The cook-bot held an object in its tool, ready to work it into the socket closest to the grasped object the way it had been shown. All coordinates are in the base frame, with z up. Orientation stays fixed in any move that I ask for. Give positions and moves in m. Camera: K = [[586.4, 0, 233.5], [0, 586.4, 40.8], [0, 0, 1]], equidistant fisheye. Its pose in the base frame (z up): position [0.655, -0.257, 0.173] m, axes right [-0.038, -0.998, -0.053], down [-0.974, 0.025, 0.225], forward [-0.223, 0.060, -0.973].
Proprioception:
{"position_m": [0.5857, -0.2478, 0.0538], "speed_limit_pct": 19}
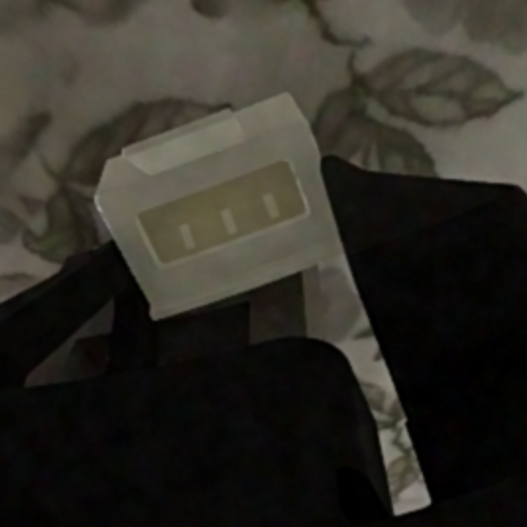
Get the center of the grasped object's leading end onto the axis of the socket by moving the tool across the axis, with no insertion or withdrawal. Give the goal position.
[0.5759, -0.2194, 0.0662]

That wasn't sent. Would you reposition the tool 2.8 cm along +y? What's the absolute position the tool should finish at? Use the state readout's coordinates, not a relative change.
[0.5857, -0.2198, 0.0538]
